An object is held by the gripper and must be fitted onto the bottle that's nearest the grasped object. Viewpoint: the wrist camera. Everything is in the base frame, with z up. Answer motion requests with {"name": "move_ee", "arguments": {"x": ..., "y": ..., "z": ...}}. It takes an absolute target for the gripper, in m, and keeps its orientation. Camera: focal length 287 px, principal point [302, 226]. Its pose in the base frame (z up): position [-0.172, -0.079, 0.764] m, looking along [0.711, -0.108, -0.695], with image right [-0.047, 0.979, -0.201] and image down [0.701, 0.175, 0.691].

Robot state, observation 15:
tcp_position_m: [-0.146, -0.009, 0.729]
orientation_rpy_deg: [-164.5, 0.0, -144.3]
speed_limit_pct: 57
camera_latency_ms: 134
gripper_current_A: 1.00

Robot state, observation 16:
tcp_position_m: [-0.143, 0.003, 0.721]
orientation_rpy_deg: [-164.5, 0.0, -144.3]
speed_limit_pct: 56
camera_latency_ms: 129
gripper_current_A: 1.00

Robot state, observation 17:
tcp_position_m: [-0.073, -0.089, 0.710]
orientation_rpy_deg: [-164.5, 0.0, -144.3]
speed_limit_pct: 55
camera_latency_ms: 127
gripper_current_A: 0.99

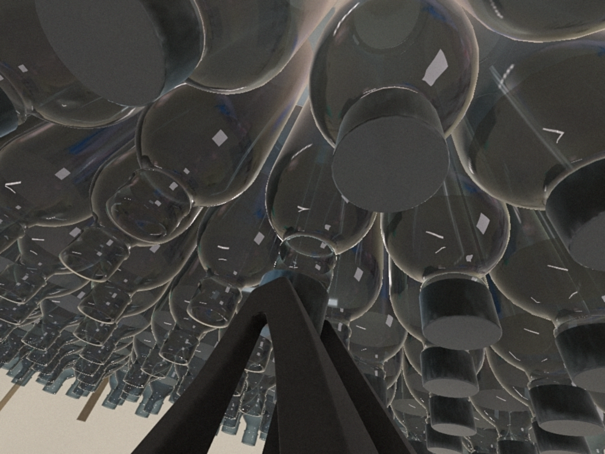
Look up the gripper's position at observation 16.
[-0.143, 0.003, 0.721]
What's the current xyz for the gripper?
[-0.073, -0.089, 0.710]
